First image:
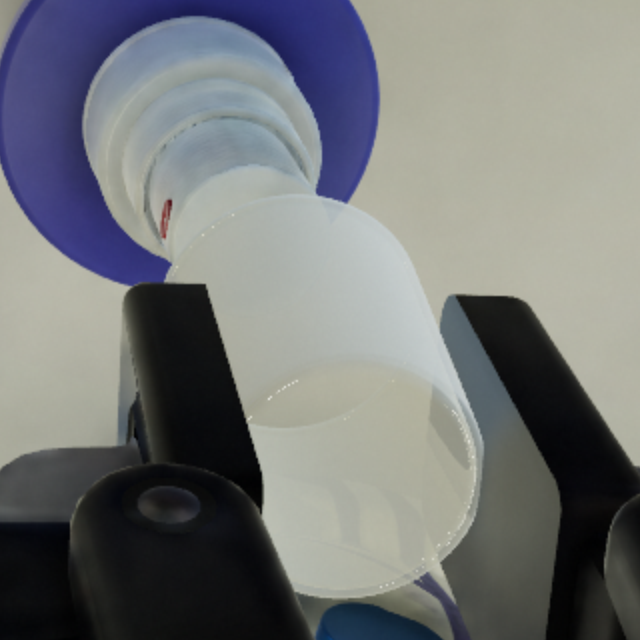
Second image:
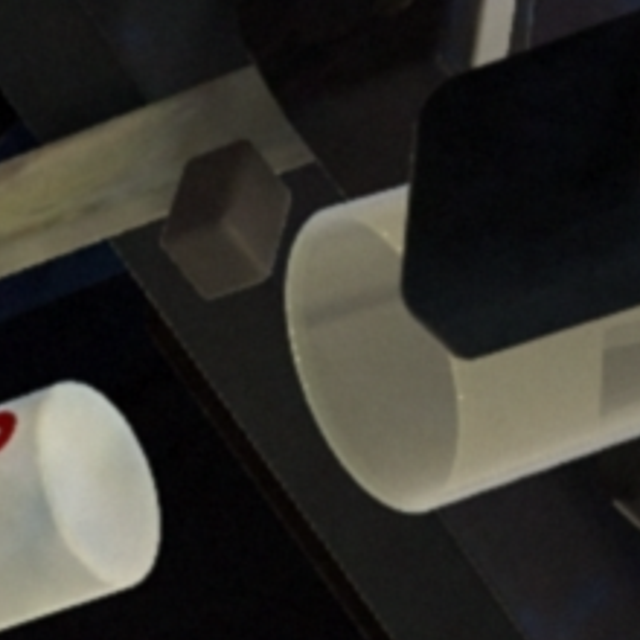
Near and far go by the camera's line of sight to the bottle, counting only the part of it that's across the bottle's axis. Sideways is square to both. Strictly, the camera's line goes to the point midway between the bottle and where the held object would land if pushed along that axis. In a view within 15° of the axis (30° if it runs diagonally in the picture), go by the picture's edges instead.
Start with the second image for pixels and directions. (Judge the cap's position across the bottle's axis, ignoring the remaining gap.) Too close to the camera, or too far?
Too far.

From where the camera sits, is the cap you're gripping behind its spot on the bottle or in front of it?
Behind

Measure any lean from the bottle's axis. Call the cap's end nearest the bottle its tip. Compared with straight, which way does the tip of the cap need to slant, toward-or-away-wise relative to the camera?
Toward the camera

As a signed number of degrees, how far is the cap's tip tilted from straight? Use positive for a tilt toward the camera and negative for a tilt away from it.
-3°

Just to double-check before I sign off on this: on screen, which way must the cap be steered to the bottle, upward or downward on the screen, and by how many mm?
Downward, 2 mm

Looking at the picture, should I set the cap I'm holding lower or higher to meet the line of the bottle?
lower

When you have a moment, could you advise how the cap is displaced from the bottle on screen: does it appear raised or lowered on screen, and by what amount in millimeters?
Raised, 2 mm
